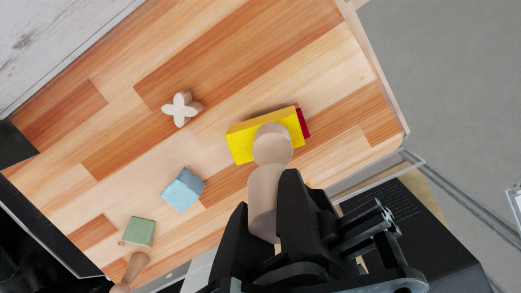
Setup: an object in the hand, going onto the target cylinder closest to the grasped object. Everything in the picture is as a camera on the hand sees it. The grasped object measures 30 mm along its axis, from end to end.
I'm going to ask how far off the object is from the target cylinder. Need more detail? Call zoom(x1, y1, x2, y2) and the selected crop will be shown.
zoom(190, 120, 320, 250)
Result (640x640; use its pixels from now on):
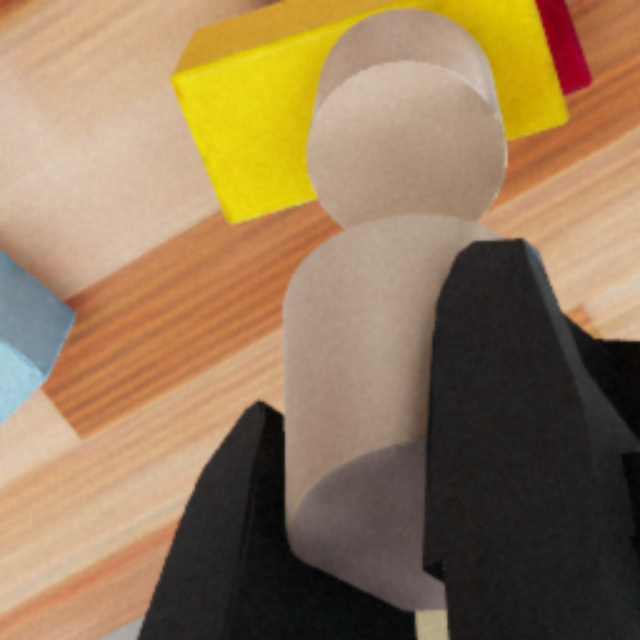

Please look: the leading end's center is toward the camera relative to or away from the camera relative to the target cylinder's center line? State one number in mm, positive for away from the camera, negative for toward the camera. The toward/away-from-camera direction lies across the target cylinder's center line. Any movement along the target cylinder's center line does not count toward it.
3

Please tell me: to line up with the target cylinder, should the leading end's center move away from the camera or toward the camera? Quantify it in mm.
3 mm toward

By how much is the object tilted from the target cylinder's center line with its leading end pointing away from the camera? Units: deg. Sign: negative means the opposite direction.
-19

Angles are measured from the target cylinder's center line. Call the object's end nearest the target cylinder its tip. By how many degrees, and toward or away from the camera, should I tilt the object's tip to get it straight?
19 degrees, away from the camera.

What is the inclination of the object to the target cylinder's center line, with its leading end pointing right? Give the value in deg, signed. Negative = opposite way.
-5

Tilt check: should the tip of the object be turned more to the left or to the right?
right
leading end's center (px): (409, 303)
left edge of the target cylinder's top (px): (304, 159)
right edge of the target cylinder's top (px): (508, 157)
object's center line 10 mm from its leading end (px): (416, 370)
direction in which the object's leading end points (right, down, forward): [-0.05, -0.62, 0.78]
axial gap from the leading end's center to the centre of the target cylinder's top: 38 mm
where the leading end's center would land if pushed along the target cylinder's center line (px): (407, 178)
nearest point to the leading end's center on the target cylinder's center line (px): (407, 279)
